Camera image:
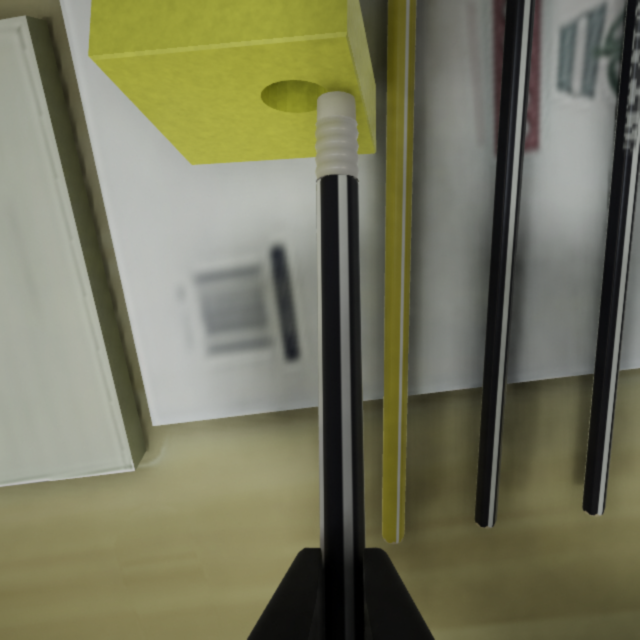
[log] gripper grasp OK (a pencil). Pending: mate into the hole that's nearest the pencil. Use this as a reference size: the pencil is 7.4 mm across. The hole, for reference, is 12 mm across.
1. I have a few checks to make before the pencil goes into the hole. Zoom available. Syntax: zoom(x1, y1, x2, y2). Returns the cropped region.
zoom(200, 0, 490, 290)
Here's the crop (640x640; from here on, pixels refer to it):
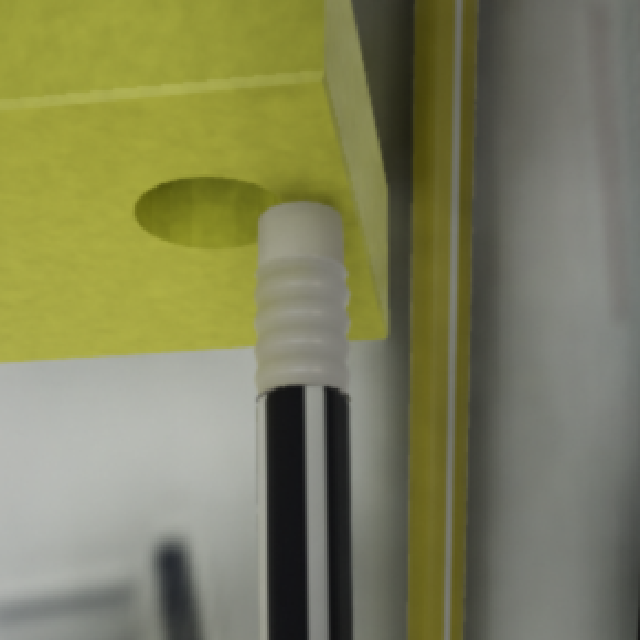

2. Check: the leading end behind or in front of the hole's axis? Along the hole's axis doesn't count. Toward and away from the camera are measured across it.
In front
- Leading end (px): [300, 214]
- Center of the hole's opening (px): [210, 214]
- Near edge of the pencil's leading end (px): [301, 193]
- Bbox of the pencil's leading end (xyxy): [257, 193, 342, 233]
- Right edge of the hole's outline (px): [287, 215]
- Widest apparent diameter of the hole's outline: 152 px
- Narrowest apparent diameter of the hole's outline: 72 px
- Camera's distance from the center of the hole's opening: 12.7 cm
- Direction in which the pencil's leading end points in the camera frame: [-0.01, -0.99, 0.15]
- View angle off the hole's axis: 63°

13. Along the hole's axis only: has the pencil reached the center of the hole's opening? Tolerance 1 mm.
Yes
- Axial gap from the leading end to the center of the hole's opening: 0.3 mm
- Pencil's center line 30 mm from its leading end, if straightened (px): [299, 588]
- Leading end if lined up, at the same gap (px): [210, 218]
